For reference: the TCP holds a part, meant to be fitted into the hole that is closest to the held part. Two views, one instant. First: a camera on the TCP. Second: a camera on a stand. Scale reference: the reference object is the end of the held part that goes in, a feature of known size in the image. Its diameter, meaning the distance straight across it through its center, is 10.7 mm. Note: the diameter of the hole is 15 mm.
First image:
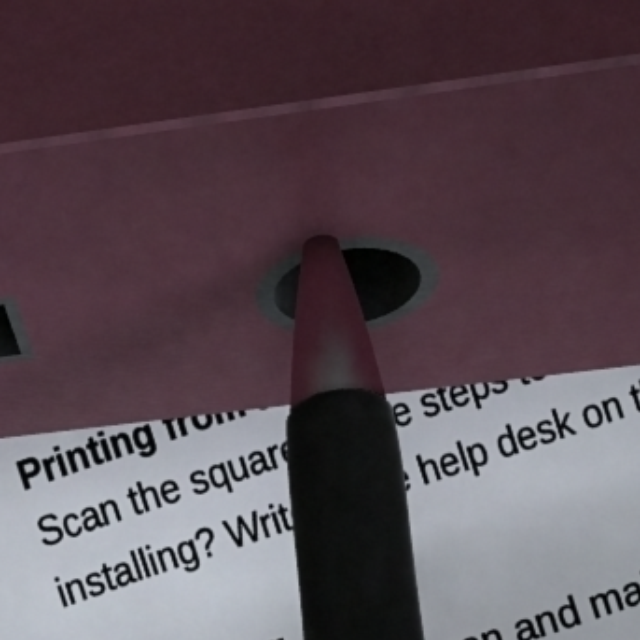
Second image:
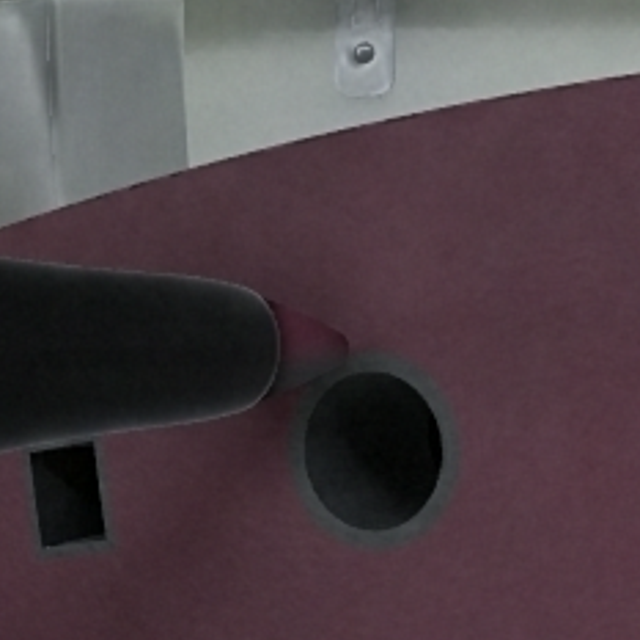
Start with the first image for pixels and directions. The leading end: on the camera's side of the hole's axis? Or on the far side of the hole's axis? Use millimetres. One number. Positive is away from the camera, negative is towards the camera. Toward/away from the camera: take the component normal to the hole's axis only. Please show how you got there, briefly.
The first image: leading end at (320, 244), hole at (346, 288)
The second image: leading end at (333, 348), hole at (370, 451)
Let g be the gap along the axis, d the offset away from the first image's camera, and s the offset to the right in the first image
s ≈ -2.1 mm
In the first image it looks -4.6 mm out along the axis: 0.86 g + 0.51 d = -4.6
In the second image it looks -10.1 mm across the axis (down is positive): 1.0 d - 0.03 s = -10.1
Solving: g = 0.7 mm, d = -10.2 mm
=> -10.2

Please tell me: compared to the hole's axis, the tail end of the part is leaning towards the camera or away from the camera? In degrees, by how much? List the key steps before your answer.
Leading end at (320, 244)
30 mm back along its center line: (350, 525)
If it were straight, that would be at (349, 522)
The difference has a component of 3.1 px away from the camera
At about 4.32 px/mm, that's 3.1 / 4.32 = 0.7 mm
Its tail end leans asin(0.7 / 30) = 1° that way, so its leading end points towards the camera
=> Away, 1 deg
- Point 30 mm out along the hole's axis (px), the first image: (375, 555)
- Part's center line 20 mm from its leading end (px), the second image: (219, 349)
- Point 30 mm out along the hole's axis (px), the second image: (189, 480)
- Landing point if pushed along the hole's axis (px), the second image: (336, 349)
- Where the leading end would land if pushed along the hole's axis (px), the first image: (319, 238)
